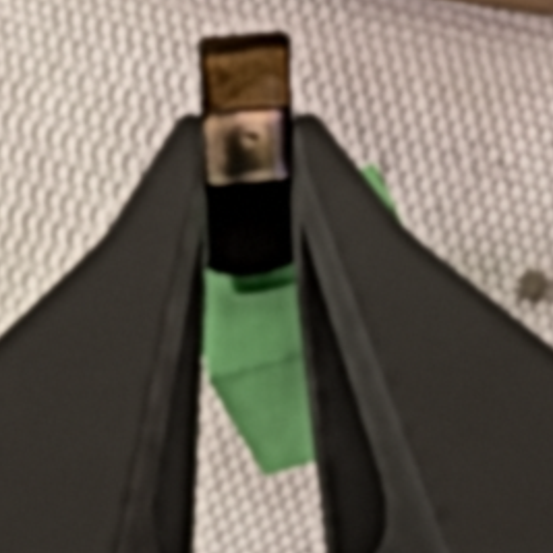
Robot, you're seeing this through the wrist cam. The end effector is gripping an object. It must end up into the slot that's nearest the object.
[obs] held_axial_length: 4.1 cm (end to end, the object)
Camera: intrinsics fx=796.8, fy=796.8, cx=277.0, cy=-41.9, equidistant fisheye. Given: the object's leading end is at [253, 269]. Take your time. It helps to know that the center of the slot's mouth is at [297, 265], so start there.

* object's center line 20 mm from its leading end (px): [249, 168]
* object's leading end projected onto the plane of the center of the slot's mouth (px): [263, 294]
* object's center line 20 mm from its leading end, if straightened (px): [212, 171]
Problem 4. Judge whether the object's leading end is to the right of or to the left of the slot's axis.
left
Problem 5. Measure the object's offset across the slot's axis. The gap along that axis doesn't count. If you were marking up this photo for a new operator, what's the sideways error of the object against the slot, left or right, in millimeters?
Left, 6.7 mm
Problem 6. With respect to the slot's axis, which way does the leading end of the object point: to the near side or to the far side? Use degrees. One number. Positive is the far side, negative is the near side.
4.7
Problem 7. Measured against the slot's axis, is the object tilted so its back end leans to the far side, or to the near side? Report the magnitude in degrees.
4.7° to the near side
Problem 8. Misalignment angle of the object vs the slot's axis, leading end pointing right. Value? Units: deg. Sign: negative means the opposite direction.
-14.2
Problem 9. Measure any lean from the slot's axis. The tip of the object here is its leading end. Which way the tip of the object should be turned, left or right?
It should be turned to the right.
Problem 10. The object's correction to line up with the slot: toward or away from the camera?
Away
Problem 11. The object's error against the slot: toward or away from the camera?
Toward
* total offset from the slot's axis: 7.6 mm
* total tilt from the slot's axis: 15.0°
